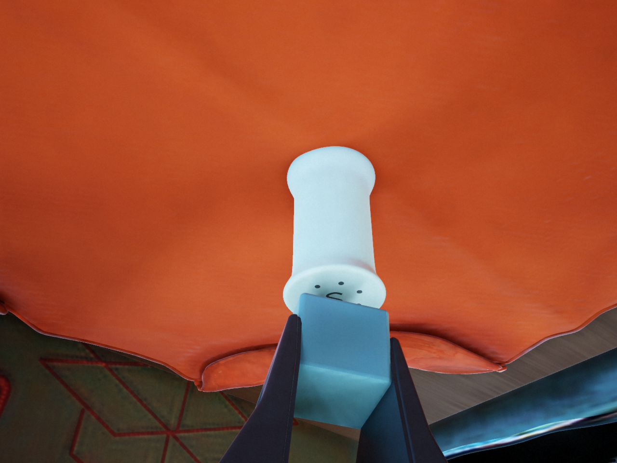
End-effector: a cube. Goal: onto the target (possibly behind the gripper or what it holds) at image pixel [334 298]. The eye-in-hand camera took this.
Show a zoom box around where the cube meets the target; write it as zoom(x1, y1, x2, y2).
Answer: zoom(210, 190, 440, 420)
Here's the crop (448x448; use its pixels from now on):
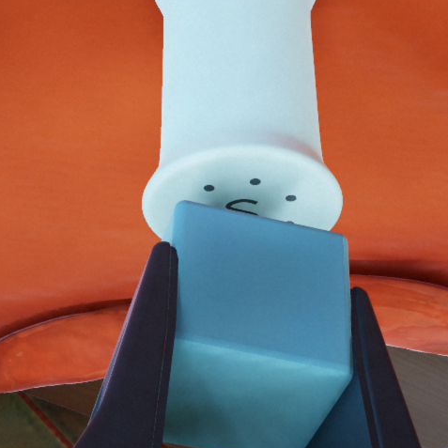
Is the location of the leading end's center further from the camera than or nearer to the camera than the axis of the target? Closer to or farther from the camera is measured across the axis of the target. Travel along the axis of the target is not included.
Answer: nearer
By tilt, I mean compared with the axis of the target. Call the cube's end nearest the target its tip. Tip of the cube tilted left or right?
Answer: Right
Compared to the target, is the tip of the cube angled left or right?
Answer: Right.
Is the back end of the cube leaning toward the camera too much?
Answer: Yes
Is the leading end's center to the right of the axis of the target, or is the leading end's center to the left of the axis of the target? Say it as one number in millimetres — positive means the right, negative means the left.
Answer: -0.4
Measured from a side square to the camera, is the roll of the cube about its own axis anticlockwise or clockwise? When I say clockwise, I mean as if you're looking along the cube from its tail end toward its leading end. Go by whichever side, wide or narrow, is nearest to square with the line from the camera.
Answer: clockwise
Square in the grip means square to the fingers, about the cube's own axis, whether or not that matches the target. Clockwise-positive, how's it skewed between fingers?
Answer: -2°
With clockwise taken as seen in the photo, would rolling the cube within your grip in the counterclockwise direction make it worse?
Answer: Yes
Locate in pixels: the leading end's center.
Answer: (240, 265)
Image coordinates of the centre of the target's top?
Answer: (242, 211)
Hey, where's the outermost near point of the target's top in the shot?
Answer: (240, 151)
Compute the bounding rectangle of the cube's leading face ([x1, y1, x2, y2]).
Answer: [137, 193, 350, 329]
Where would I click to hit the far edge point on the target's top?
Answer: (243, 265)
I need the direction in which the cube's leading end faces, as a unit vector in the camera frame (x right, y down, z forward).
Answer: [0.05, -0.68, 0.73]
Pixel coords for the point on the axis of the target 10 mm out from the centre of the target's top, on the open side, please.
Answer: (243, 271)
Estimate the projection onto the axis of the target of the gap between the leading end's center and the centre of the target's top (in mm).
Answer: 10.2
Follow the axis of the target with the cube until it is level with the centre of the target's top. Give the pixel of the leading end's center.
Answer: (239, 203)
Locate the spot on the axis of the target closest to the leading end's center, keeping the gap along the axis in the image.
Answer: (243, 272)
